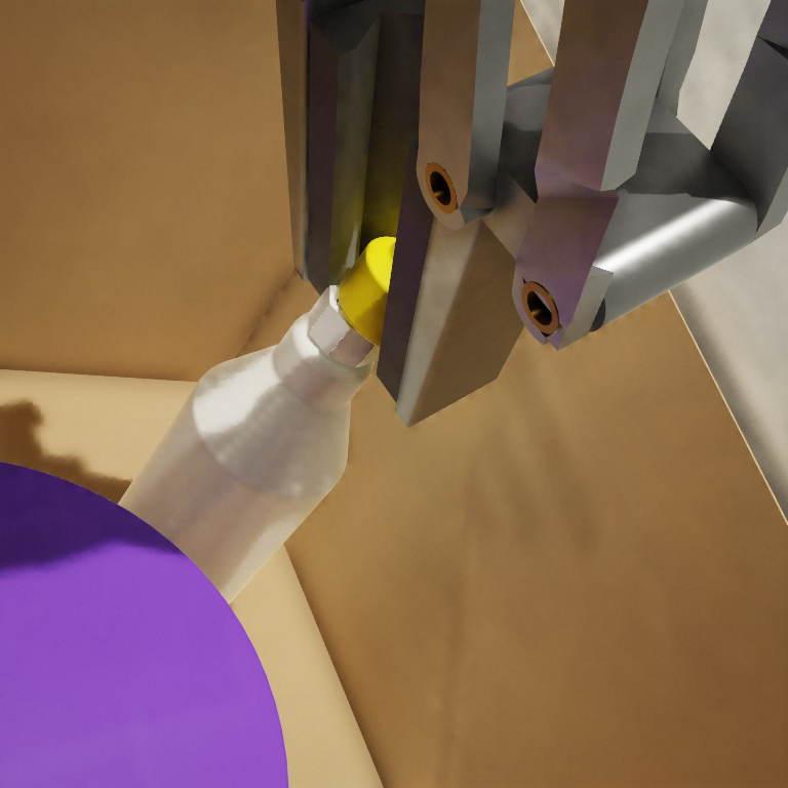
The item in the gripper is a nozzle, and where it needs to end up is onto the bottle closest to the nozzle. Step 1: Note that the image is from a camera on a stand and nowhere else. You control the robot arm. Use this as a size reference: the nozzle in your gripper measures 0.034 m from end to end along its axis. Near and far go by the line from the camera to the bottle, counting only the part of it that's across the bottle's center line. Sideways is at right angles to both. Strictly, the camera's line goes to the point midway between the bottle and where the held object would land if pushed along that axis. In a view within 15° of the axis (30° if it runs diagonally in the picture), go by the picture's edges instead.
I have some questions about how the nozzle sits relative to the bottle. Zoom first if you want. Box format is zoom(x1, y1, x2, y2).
zoom(300, 230, 490, 420)
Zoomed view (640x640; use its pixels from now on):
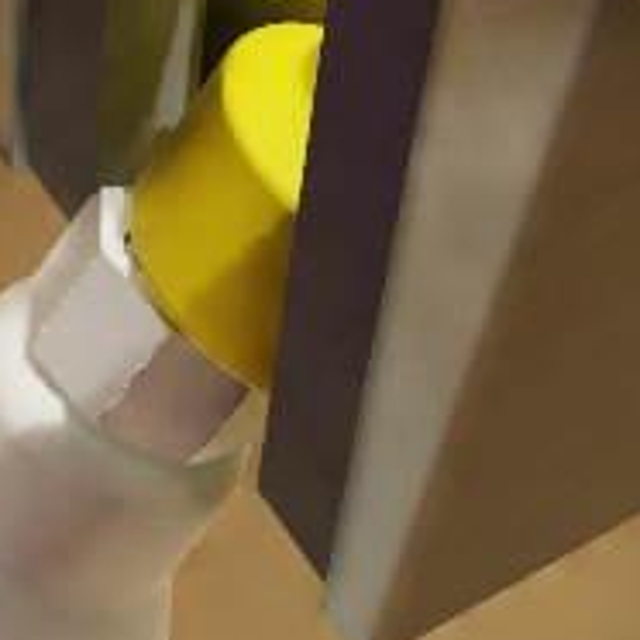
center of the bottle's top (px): (214, 264)
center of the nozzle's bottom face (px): (278, 291)
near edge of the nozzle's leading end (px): (217, 373)
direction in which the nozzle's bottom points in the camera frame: [-0.53, 0.62, 0.58]
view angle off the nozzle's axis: 57.5 degrees
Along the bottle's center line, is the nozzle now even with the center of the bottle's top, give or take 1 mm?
yes
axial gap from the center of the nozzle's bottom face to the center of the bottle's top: 0 mm
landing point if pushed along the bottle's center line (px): (273, 297)
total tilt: 0.3 degrees
